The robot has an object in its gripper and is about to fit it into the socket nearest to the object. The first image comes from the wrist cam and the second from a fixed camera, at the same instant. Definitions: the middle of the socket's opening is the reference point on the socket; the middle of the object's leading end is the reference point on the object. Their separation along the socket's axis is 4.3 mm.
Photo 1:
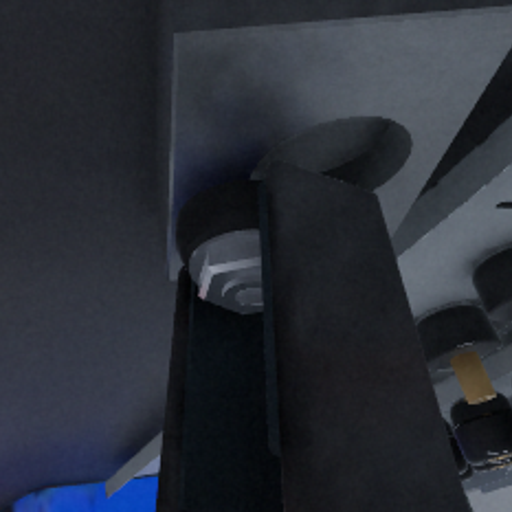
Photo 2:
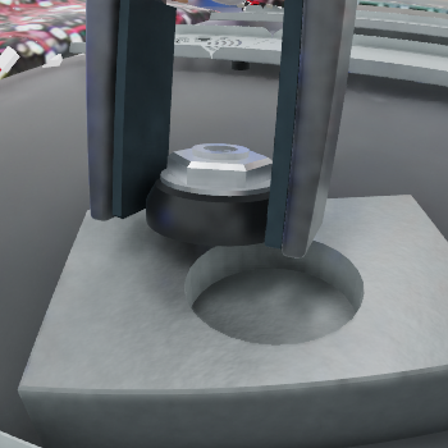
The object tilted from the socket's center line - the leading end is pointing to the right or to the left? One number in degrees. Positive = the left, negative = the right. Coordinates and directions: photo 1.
-9
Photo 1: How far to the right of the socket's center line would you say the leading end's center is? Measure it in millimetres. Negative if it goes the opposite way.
-18.7
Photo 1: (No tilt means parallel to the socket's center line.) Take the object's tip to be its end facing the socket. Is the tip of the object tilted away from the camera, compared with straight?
Yes
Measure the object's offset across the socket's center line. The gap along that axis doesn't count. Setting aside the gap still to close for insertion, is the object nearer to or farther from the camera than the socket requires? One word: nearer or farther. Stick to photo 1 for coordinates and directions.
farther
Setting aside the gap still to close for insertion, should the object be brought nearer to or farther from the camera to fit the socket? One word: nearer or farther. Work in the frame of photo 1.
nearer
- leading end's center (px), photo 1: [249, 225]
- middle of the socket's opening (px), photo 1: [330, 169]
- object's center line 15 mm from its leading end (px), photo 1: [254, 297]
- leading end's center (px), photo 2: [217, 219]
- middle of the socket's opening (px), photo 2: [274, 281]
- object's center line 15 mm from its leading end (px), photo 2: [220, 148]
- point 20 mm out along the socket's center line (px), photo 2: [277, 183]
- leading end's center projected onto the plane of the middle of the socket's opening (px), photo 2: [218, 237]
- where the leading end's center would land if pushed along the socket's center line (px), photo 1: [244, 206]
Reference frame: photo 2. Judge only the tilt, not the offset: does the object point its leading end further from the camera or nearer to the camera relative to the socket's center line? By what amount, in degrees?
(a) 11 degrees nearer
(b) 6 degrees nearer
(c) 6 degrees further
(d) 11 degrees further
a
